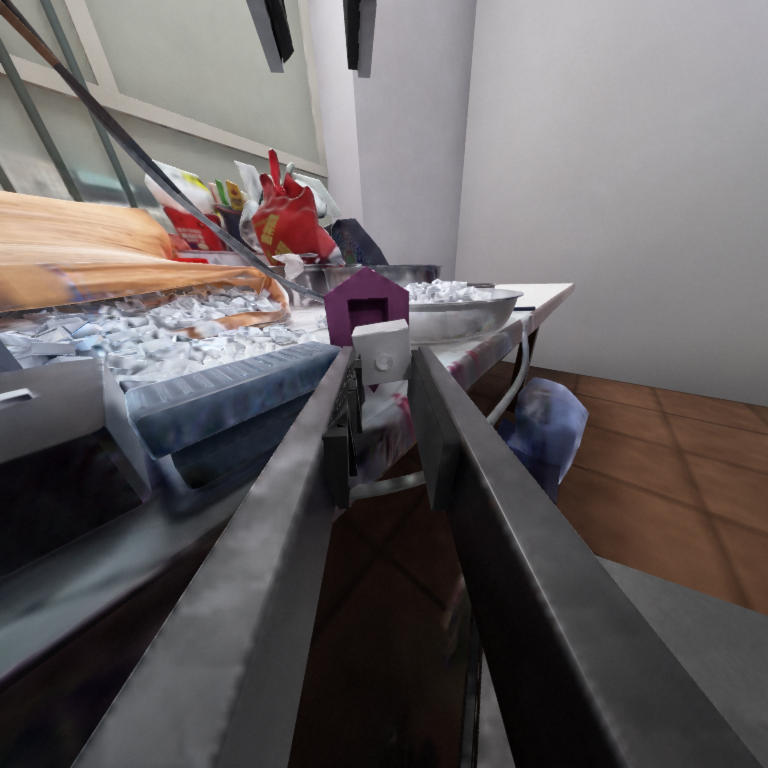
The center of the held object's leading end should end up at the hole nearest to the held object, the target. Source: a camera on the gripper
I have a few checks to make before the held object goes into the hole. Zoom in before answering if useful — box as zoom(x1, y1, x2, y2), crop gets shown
zoom(320, 260, 450, 390)
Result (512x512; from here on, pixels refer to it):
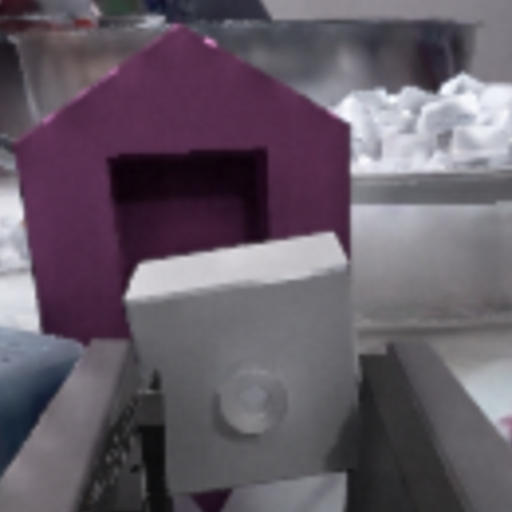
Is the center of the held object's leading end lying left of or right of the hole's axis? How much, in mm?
2.4 mm right
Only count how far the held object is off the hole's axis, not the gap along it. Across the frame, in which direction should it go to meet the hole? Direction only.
left
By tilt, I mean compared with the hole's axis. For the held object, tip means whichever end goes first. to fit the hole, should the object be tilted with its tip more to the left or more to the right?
left
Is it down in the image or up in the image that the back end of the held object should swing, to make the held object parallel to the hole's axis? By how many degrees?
2 deg up
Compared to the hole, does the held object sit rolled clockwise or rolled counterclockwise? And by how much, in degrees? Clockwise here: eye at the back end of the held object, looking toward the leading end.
7 deg counterclockwise
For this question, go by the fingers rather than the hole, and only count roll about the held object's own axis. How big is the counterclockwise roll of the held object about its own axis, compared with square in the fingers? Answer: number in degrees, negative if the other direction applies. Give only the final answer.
10
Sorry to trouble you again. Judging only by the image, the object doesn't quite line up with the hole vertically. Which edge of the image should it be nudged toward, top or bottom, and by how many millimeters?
Top, 4.2 mm
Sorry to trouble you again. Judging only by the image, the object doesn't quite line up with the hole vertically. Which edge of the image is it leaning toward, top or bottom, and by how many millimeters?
Bottom, 4.2 mm
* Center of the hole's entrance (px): (193, 234)
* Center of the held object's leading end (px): (250, 340)
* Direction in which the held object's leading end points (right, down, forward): [-0.02, -0.46, 0.89]
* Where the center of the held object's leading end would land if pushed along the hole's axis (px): (212, 266)
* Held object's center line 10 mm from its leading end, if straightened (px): (267, 372)
